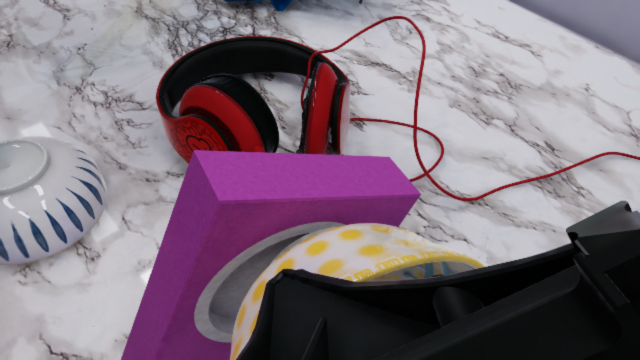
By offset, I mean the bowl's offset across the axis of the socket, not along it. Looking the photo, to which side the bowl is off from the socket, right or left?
Right
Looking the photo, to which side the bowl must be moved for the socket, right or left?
Left
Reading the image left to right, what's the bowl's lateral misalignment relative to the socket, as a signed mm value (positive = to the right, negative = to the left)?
+18.0 mm
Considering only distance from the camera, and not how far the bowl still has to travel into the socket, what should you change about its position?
Move it farther from the camera
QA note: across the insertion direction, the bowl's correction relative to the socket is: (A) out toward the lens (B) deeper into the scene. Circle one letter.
B
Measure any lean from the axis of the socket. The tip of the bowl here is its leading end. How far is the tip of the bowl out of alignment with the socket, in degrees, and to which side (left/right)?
2 degrees, right
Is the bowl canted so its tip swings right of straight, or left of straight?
Right
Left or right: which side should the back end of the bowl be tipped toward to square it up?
Right
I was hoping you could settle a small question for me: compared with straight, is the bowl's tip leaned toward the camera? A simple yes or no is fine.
No
